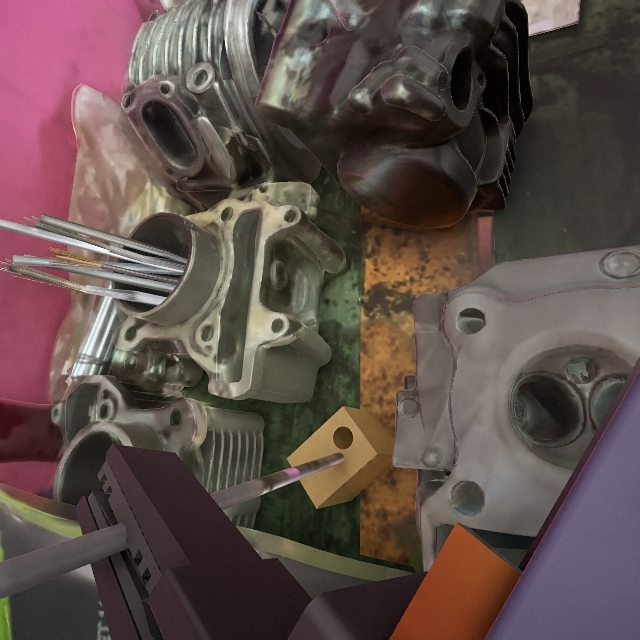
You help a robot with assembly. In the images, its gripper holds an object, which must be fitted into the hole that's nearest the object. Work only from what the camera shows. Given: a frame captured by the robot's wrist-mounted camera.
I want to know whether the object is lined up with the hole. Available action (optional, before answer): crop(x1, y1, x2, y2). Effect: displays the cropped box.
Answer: crop(280, 400, 400, 520)
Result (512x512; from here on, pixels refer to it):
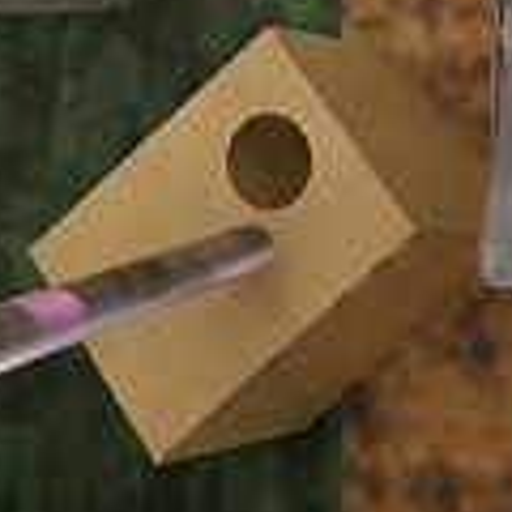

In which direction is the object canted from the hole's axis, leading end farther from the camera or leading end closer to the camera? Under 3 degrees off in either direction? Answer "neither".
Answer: farther

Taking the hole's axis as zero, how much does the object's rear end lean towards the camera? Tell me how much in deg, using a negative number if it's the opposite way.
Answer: 8

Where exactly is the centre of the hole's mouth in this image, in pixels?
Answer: (268, 161)

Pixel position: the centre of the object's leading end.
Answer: (256, 245)

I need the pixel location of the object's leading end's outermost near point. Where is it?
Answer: (277, 245)

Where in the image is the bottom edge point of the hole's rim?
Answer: (269, 211)

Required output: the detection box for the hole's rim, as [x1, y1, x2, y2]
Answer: [226, 112, 312, 210]

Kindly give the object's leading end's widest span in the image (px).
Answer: 47 px

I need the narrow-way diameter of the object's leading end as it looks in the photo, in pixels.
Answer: 42 px

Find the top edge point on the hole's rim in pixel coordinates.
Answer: (268, 112)

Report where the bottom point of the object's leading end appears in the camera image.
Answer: (256, 269)

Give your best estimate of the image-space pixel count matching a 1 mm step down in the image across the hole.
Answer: 8.9

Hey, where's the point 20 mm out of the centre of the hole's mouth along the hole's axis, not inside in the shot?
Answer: (189, 157)

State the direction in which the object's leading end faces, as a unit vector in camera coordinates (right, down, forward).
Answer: [0.34, 0.19, 0.92]

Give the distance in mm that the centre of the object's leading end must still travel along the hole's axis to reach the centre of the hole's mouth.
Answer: 2 mm

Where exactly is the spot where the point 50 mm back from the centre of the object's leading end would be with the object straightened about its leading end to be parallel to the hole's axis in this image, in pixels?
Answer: (18, 254)

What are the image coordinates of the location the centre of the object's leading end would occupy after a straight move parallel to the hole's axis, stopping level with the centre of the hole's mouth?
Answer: (264, 245)
